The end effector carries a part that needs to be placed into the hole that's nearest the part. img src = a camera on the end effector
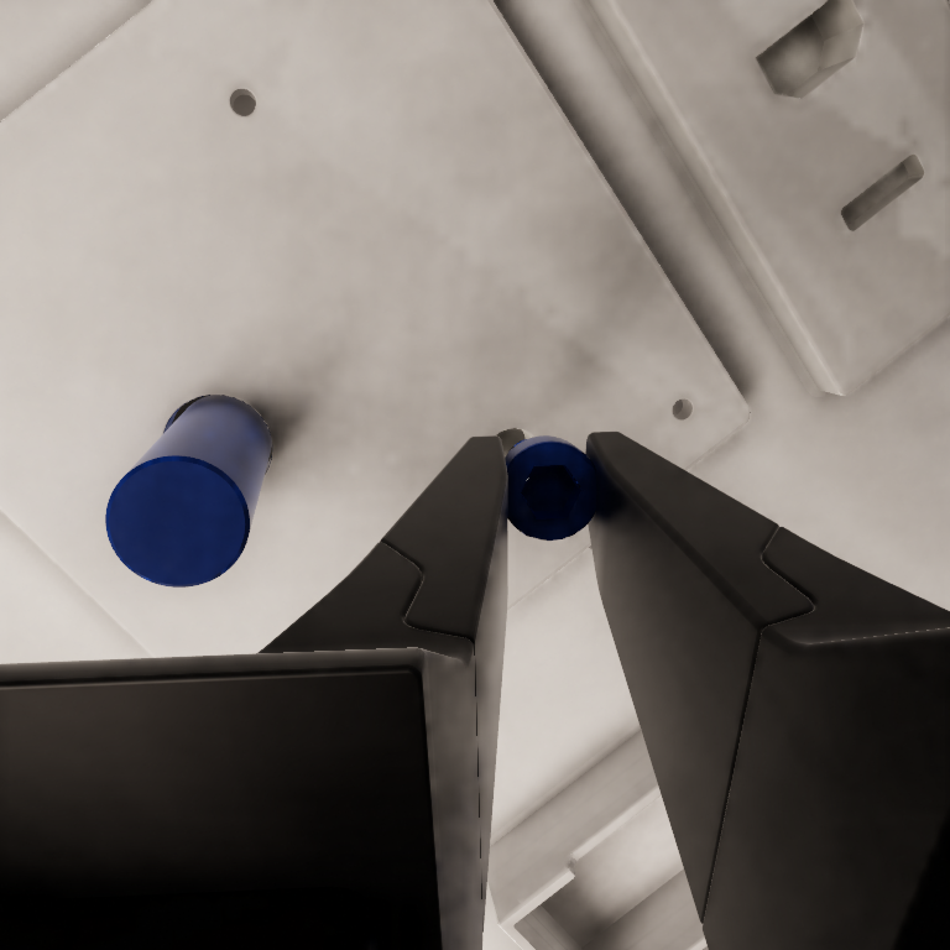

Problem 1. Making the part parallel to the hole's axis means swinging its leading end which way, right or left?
Left
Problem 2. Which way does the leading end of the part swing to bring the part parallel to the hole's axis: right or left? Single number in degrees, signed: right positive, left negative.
-9
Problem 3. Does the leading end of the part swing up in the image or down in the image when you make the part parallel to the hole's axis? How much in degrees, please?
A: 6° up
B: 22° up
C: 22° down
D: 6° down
A
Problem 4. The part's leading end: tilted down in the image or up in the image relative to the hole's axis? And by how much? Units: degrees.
Down, 6°
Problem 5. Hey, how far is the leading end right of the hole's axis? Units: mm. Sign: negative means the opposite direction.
-0.6
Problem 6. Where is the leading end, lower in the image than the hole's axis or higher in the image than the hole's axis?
Higher
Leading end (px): [530, 463]
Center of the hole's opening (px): [513, 453]
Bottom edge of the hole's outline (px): [513, 478]
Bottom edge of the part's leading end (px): [530, 489]
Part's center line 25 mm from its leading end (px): [548, 487]
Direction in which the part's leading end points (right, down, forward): [-0.02, -0.14, 0.99]
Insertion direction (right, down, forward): [-0.18, -0.24, 0.95]
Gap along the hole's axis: 14.5 mm
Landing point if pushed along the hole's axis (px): [510, 444]
